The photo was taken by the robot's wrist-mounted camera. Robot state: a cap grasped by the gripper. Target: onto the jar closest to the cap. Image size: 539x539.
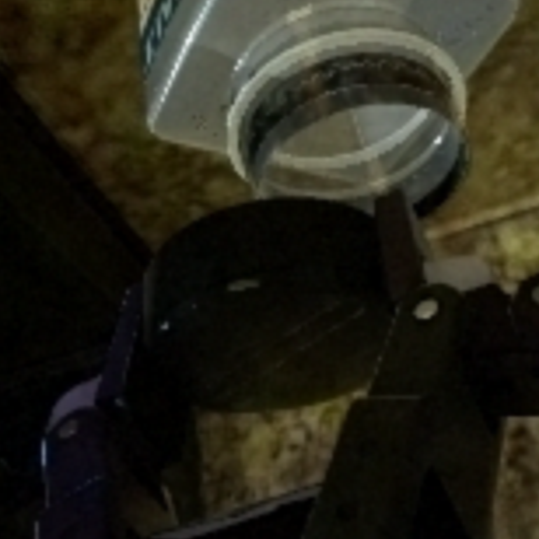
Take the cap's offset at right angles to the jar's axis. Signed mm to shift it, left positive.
-24 mm

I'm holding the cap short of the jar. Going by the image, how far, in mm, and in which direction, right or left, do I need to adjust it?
24 mm, right

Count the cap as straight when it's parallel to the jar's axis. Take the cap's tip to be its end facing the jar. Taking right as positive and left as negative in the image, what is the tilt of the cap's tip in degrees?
2°

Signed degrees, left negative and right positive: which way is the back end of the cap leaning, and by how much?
-2°

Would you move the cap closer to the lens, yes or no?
Yes
